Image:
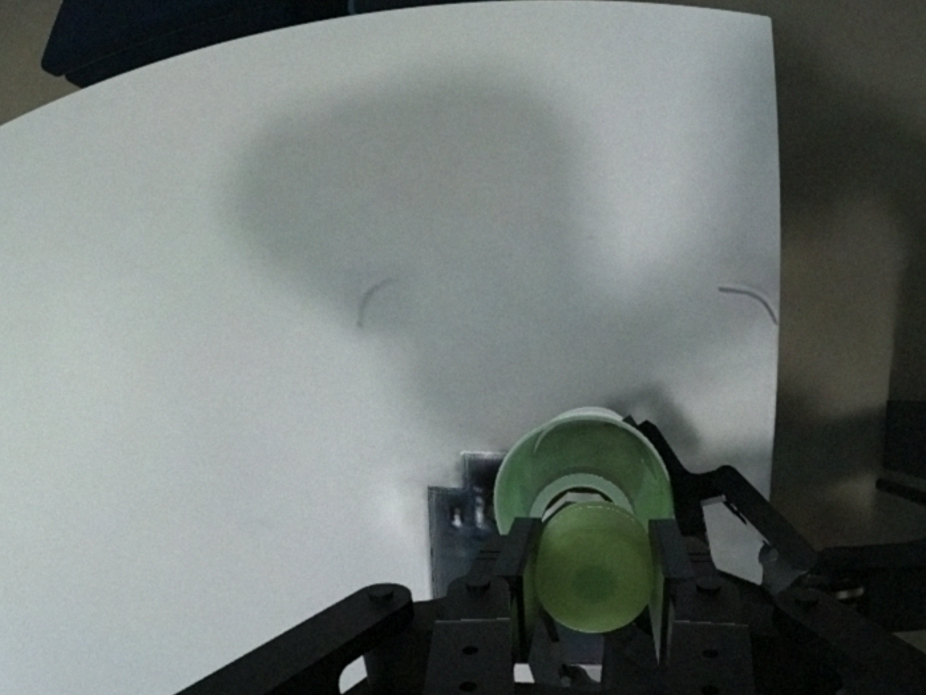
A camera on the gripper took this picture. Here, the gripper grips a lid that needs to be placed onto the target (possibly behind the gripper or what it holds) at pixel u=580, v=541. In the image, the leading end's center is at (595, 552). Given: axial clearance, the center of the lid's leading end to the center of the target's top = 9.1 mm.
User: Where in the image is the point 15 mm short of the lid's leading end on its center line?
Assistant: (594, 578)
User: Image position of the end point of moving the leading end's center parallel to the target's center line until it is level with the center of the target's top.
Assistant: (594, 543)
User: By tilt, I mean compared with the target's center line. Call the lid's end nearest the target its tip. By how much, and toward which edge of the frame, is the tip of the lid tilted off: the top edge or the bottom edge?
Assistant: 10.2° toward the top edge
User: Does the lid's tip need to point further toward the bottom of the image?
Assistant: Yes
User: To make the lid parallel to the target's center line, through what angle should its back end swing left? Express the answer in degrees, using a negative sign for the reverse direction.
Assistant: -0.9
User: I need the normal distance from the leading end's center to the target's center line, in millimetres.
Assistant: 4 mm
